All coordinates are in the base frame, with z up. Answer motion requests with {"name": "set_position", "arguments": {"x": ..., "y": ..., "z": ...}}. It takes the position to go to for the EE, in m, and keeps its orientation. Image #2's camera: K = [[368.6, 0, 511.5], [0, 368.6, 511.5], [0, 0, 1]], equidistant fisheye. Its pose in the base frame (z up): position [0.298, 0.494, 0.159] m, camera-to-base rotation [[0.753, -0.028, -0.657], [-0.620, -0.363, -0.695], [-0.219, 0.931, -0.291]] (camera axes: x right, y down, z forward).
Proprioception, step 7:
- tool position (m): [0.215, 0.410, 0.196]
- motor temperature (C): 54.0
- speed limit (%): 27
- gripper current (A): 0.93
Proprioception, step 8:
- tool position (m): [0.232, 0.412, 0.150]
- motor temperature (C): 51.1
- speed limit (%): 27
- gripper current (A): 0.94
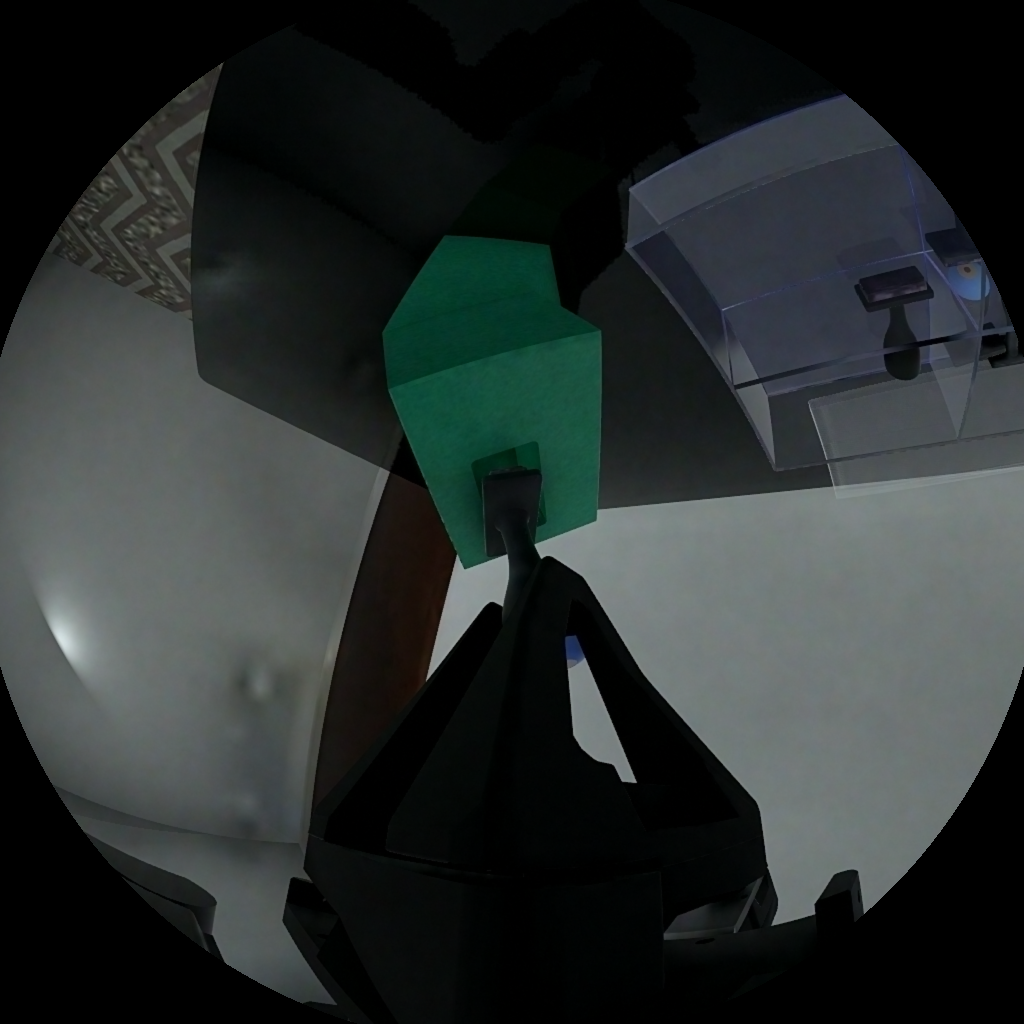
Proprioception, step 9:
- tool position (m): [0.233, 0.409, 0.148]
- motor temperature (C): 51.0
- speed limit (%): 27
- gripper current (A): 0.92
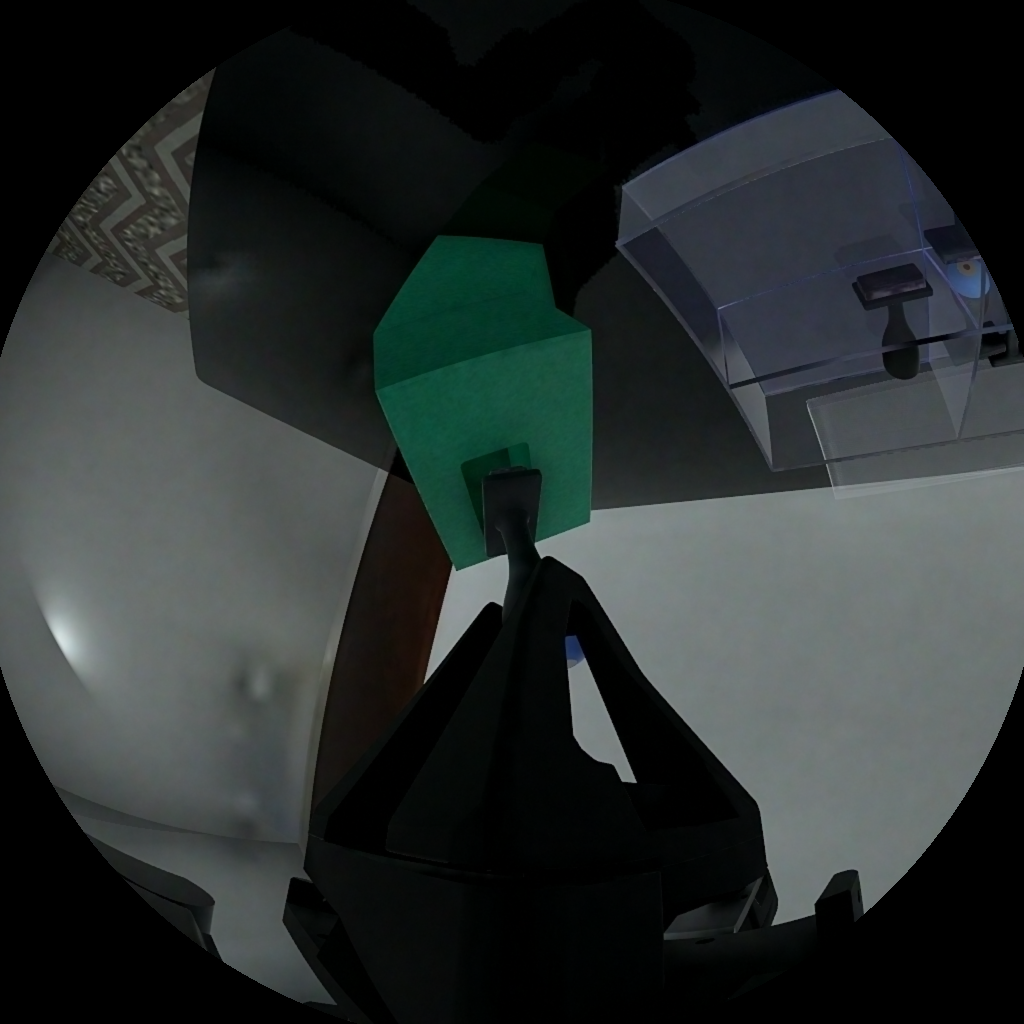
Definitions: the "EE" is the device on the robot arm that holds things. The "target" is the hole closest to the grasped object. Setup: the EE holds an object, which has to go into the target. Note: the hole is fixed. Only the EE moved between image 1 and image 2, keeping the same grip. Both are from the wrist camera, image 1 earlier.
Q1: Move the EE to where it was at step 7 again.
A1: {"name": "set_position", "arguments": {"x": 0.215, "y": 0.410, "z": 0.196}}
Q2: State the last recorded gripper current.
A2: 0.92 A
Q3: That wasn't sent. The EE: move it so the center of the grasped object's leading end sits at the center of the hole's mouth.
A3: {"name": "set_position", "arguments": {"x": 0.232, "y": 0.409, "z": 0.146}}
